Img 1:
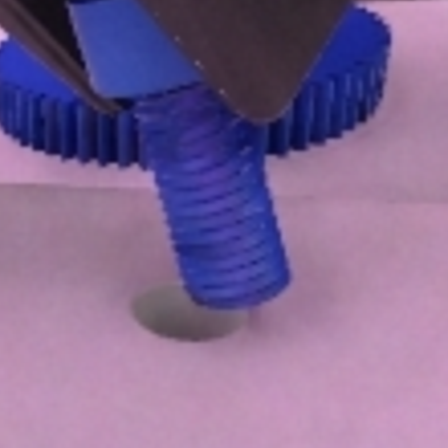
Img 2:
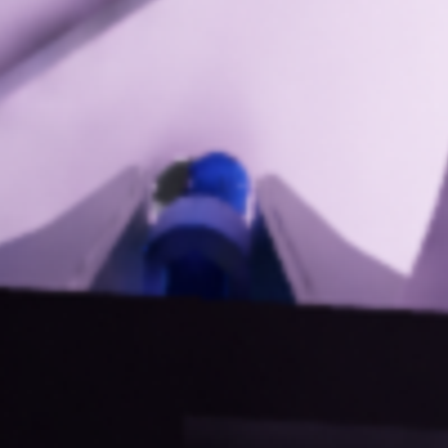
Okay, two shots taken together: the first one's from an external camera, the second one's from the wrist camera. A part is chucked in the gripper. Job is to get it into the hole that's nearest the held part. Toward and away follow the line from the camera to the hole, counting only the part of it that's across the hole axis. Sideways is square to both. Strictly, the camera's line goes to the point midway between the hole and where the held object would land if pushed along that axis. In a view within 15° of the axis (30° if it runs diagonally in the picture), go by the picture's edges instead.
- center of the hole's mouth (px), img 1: [187, 308]
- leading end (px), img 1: [237, 285]
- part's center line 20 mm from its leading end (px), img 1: [175, 68]
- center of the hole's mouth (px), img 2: [188, 198]
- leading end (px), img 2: [217, 185]
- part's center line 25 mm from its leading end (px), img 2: [194, 277]
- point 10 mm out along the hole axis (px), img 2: [201, 223]
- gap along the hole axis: 3 mm
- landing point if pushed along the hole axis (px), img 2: [213, 179]
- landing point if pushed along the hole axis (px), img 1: [235, 312]

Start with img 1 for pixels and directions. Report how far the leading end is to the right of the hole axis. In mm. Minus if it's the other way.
4

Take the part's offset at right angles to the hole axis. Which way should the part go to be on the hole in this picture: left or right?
left

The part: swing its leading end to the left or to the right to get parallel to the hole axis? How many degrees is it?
left, 16°

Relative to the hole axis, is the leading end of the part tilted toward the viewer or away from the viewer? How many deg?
toward, 5°

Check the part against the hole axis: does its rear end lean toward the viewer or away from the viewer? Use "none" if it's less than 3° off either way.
away
